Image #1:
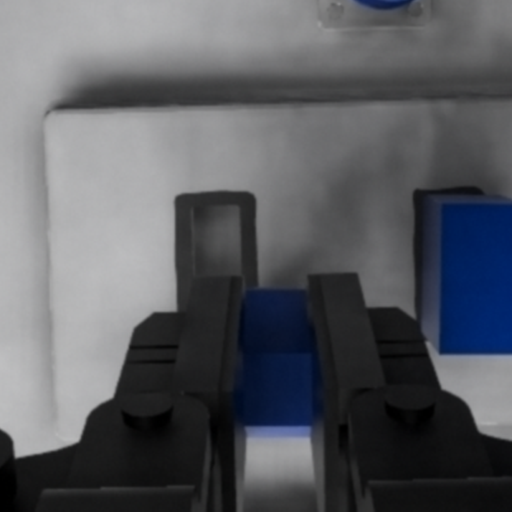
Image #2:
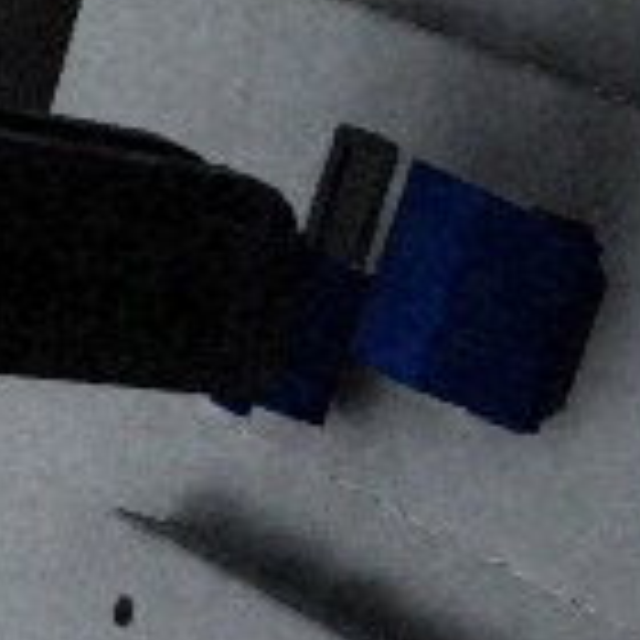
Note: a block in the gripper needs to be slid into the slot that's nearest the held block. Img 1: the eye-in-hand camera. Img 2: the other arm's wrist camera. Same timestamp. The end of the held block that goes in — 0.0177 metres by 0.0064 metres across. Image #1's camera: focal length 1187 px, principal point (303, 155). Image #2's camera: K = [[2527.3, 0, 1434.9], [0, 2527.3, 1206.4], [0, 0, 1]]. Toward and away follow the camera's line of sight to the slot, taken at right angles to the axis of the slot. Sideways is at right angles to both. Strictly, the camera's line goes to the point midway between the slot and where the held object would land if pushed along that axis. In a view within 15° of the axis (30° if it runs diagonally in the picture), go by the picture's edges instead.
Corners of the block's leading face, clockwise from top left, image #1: (254, 287), (297, 286), (297, 405), (254, 405)
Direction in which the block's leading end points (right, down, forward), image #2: [0.51, 0.03, 0.86]
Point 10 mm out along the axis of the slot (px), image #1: (215, 280)
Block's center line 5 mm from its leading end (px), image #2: (292, 329)
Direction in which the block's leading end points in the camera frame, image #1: [-0.03, -0.05, 1.00]
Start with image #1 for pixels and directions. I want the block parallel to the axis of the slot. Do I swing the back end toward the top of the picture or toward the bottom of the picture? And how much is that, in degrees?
0°
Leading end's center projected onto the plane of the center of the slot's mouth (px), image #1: (275, 343)
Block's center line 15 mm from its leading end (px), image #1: (276, 370)
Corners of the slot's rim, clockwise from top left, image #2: (346, 142), (383, 158), (330, 326), (293, 309)
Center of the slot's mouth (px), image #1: (217, 270)
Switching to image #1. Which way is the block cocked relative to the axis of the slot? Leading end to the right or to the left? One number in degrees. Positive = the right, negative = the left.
1
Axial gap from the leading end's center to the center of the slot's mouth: 2.5 mm
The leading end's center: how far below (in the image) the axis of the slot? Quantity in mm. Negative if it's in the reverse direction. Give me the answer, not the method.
11.1
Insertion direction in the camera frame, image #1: [-0.06, -0.05, 1.00]
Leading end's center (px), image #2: (332, 344)
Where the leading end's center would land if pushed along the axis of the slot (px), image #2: (351, 351)
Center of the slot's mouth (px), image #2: (338, 234)
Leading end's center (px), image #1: (275, 346)
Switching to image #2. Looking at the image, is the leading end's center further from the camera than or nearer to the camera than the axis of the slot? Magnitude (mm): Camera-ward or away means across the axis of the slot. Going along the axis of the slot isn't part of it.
Nearer, 8.0 mm
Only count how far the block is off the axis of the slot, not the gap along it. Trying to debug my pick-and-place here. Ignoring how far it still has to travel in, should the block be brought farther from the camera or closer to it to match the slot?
Farther
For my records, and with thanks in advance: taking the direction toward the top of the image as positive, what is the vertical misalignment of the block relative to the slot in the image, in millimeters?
-11.6 mm
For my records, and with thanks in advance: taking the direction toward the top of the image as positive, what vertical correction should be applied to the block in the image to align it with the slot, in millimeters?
+11.6 mm
